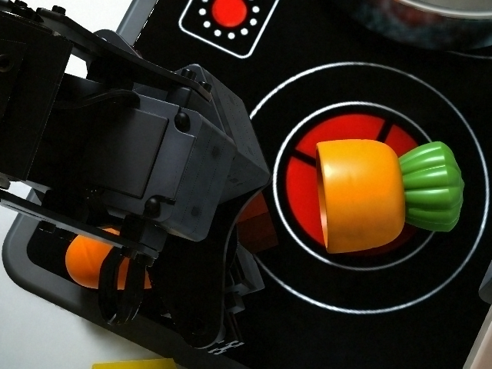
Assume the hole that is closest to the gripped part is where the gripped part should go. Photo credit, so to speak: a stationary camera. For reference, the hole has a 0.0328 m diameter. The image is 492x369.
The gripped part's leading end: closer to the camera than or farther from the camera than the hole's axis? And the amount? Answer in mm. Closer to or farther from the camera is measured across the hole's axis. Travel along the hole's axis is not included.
Unclear from this view: probably between 7.0 mm closer and 19.0 mm farther. I'd look again from closer, or from another side.

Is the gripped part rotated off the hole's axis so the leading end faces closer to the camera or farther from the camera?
Farther

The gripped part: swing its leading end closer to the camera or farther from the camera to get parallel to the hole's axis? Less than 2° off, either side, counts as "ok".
Closer

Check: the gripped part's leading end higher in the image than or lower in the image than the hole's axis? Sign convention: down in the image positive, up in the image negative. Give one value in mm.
-1.4

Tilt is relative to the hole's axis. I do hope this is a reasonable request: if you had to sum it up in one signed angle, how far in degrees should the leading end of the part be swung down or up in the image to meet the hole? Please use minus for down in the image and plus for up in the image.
-14°

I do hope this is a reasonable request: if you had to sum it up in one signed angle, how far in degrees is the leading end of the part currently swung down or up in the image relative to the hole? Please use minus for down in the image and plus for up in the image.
+14°

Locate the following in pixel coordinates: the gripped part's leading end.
(262, 200)

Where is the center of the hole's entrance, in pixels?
(322, 198)

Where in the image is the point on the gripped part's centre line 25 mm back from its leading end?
(191, 225)

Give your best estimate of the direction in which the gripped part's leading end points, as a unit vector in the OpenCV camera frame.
[0.94, -0.33, 0.06]

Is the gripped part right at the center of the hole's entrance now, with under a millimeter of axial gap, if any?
No

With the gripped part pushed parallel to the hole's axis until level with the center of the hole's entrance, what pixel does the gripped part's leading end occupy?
(322, 194)
